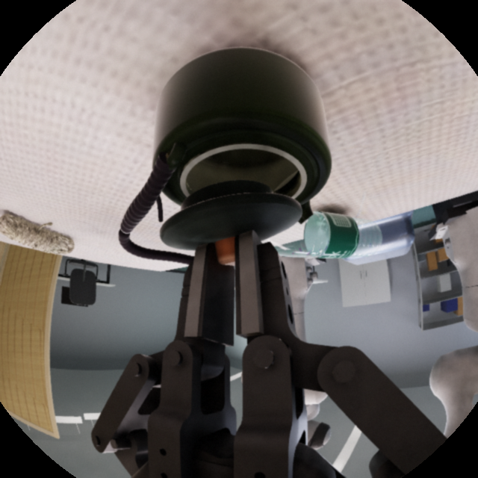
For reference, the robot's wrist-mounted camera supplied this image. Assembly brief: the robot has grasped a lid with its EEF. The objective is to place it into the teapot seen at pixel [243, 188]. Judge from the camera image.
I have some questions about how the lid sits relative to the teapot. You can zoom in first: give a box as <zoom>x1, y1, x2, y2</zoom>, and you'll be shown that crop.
<zoom>80, 80, 310, 310</zoom>
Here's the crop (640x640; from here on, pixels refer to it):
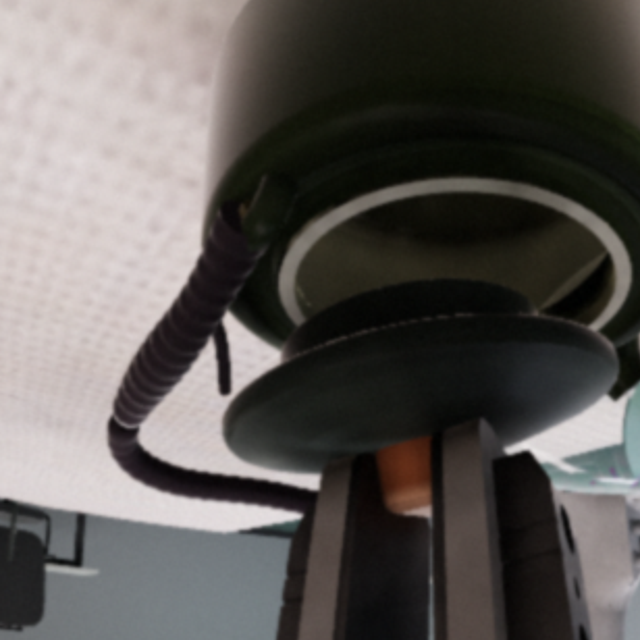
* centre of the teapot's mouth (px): [456, 300]
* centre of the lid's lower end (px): [410, 346]
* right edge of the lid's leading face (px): [535, 325]
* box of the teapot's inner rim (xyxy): [294, 193, 616, 367]
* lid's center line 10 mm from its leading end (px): [421, 404]
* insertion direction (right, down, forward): [-0.03, -0.96, 0.29]
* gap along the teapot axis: 8.4 mm
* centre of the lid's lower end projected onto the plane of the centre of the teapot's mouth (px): [410, 302]
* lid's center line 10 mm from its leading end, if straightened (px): [410, 403]

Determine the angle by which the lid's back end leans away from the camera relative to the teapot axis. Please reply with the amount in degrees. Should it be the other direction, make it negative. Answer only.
+3

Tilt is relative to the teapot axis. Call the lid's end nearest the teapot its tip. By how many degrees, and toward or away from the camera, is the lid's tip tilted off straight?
3 degrees, toward the camera.

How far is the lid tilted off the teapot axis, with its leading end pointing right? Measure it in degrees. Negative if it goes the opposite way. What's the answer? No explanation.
-9

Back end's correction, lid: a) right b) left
b

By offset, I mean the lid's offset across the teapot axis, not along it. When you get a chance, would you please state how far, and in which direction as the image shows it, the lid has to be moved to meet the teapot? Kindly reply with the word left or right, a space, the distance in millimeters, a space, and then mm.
right 7.7 mm

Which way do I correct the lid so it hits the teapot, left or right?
right
